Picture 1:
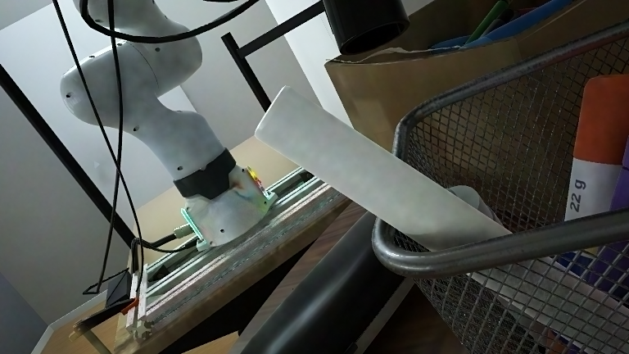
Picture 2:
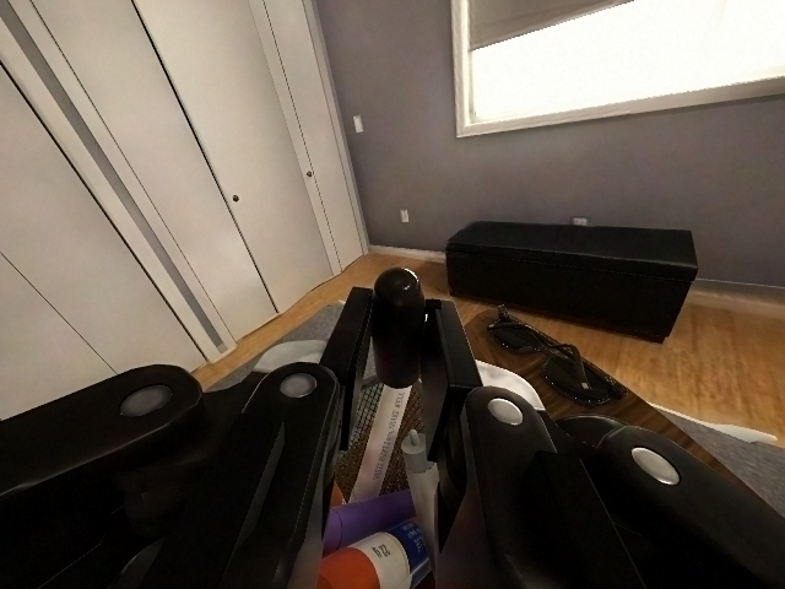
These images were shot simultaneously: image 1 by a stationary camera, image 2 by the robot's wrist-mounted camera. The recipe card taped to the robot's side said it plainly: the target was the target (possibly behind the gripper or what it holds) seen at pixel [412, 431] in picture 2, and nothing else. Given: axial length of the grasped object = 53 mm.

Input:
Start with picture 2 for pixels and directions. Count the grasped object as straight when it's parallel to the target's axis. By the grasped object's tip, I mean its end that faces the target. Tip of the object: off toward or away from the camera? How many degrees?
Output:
Away, 24°

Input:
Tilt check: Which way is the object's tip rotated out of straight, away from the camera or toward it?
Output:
The tip is rotated 24° away from the camera.

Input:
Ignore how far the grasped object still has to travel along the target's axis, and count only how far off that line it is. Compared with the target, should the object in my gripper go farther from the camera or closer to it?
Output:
It should go farther from the camera.

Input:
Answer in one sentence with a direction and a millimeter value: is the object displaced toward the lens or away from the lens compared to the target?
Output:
It is displaced 2.6 mm toward the lens.

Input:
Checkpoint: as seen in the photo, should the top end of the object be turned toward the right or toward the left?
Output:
left

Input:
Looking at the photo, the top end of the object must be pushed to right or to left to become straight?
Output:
left

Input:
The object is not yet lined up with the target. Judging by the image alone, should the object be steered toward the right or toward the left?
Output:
Toward the left

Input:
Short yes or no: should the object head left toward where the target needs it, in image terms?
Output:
Yes

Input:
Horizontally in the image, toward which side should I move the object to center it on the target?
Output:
The left.
